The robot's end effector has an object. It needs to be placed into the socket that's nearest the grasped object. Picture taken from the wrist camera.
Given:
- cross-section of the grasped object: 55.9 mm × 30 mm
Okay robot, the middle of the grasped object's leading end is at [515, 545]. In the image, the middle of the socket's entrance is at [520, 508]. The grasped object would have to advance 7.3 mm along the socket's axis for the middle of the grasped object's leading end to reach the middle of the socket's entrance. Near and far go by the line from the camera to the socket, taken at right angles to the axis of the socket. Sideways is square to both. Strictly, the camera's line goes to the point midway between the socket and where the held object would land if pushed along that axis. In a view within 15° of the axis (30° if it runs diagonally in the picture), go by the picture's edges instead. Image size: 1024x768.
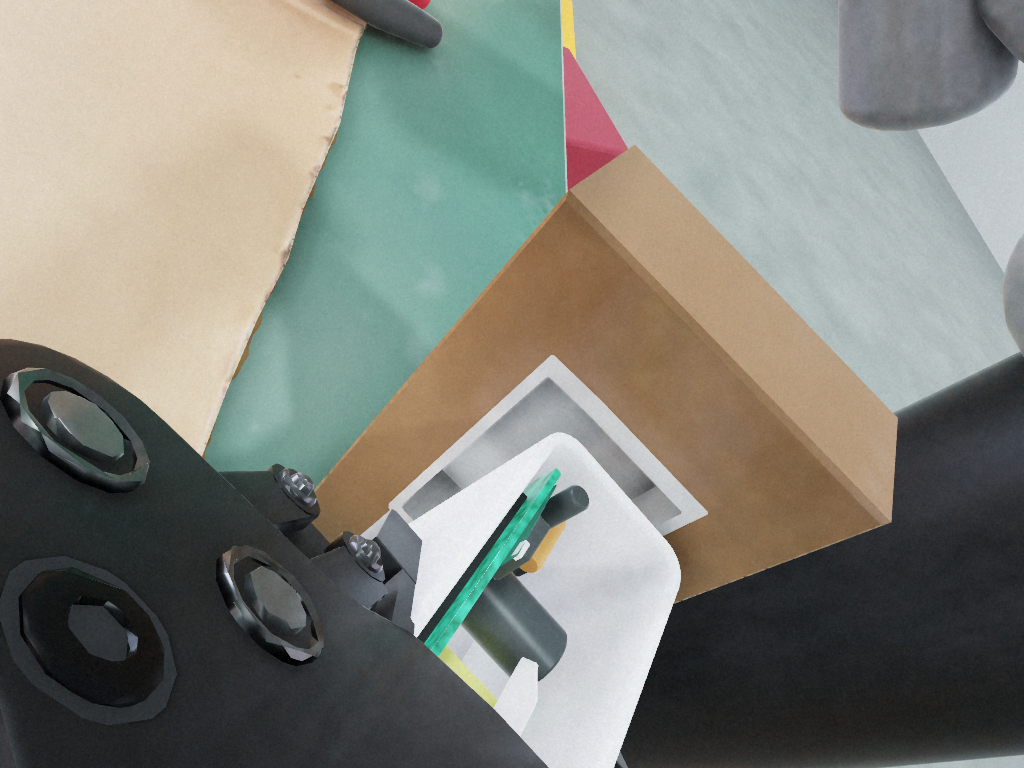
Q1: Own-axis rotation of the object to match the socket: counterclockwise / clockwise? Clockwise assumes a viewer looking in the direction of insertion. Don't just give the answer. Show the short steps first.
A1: Across its leading end, its midline runs from [465, 490] to [565, 599]
Matched to the socket, that would run from [462, 492] to [568, 598]
So it's rolled about 4° clockwise
So: counterclockwise
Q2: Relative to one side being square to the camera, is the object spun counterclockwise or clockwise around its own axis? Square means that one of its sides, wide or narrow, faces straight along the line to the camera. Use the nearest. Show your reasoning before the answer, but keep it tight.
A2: Across its leading end, its midline runs from [465, 490] to [565, 599]
Square to the camera, that would run from [454, 502] to [578, 590]
So it's rolled about 20° clockwise
So: clockwise
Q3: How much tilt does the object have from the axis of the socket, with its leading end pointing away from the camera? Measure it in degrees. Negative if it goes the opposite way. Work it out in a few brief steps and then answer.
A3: If it were straight, the object would be seen about 54° from end-on
It's seen about 53° from end-on
Its rear end leans 54 - 53 = 1° toward the camera, so its leading end points away from the camera
So: 1
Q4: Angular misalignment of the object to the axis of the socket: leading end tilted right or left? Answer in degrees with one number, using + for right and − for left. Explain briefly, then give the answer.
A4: Leading end at [515, 545]
20 mm back along its center line: [458, 631]
If it were straight, that would be at [456, 631]
The difference has a component of 1.0 px right
At about 6.44 px/mm, that's 1.0 / 6.44 = 0.2 mm
Its rear end leans asin(0.2 / 20) = 1° that way, so its leading end points left
So: -1
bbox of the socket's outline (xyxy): [399, 374, 684, 605]
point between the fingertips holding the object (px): [461, 640]
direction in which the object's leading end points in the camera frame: [0.45, -0.49, 0.75]
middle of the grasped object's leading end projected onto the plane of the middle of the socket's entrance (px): [533, 519]
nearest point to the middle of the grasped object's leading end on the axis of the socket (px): [501, 534]
